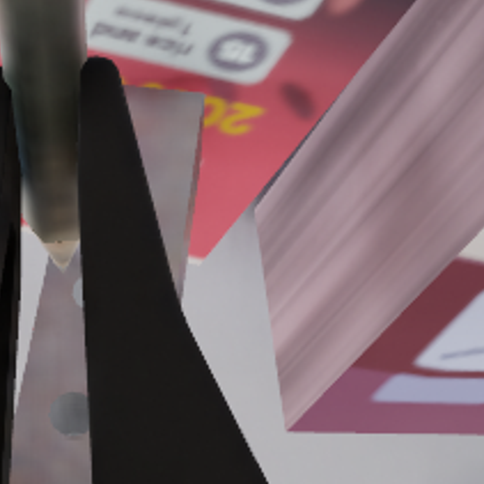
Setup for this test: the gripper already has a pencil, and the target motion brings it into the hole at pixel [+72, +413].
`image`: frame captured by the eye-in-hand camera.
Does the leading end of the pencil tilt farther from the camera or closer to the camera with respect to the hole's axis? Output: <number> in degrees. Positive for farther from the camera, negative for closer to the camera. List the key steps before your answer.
Leading end at (63, 274)
50 mm back along its center line: (43, 46)
If it were straight, that would be at (44, 3)
The difference has a component of 40.4 px closer to the camera
At about 7.52 px/mm, that's 40.4 / 7.52 = 5.4 mm
Its back end leans asin(5.4 / 50) = 6° that way, so its leading end points farther from the camera
=> 6
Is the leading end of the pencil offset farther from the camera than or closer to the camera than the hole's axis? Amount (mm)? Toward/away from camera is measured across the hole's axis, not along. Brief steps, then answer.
Leading end at (63, 274), hole at (72, 413)
Gap along the axis ≈ 19.2 mm
Pushed straight in, it lands at (68, 348)
Its miss has a component of 65.4 px farther from the camera
Scale that way ≈ 6.6 px/mm
Offset = 65.4 / 6.6 = 9.9 mm
=> Farther, 9.9 mm
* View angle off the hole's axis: 26 degrees
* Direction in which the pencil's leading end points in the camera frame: [0.07, 0.54, 0.84]
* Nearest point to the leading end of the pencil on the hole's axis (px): (67, 342)
